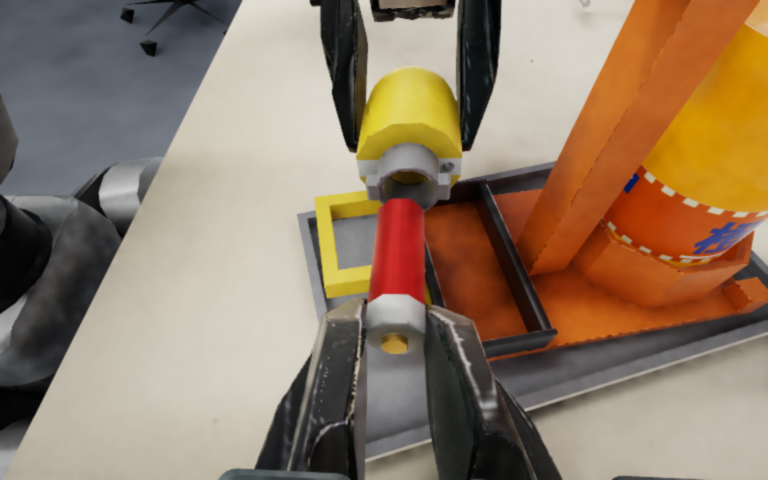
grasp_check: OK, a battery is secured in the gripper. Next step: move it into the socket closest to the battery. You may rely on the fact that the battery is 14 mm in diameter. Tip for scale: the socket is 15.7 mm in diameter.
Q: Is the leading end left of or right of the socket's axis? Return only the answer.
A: left
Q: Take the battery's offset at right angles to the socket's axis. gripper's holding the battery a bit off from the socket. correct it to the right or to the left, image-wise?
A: to the right
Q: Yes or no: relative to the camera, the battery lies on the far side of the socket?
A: Yes
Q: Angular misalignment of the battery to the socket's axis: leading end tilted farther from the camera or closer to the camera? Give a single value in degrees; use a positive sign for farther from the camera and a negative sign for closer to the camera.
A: 5
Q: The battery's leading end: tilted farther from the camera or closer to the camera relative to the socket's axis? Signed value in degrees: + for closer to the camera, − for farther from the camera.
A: -5
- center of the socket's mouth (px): (407, 192)
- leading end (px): (401, 214)
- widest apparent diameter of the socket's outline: 54 px
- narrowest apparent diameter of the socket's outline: 39 px
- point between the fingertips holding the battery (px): (394, 312)
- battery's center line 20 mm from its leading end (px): (398, 262)
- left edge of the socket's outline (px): (380, 191)
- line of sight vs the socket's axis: 43 deg
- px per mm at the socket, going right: 3.2
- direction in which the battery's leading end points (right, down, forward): [0.06, -0.71, 0.70]
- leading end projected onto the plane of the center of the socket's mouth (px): (401, 204)
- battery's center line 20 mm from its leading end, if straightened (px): (398, 266)
